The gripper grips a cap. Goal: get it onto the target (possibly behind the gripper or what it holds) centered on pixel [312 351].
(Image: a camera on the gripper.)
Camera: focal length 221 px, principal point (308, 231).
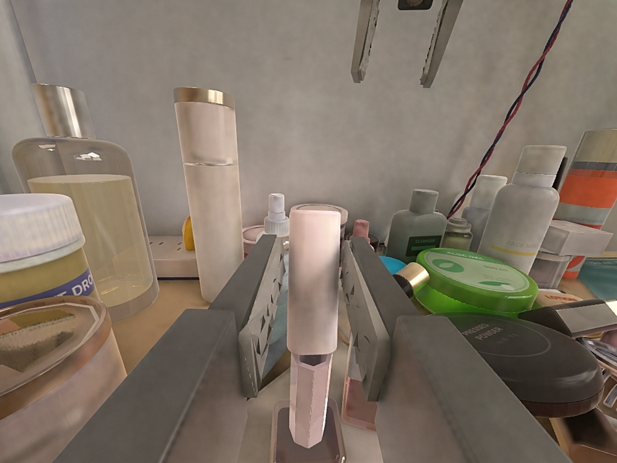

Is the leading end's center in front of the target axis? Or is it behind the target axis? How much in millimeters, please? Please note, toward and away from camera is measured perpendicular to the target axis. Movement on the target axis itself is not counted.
0 mm

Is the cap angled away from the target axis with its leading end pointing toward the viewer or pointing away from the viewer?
toward

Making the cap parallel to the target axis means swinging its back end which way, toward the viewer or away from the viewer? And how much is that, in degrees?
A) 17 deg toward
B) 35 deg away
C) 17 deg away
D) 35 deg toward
A

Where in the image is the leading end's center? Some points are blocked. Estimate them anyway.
(311, 341)

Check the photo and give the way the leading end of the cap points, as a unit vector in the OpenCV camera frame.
[-0.02, 1.00, 0.04]

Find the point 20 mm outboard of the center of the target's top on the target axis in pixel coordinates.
(315, 302)

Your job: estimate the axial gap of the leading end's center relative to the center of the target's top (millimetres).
4 mm

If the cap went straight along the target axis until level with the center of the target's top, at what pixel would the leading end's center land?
(310, 350)

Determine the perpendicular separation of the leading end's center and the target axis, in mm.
1 mm
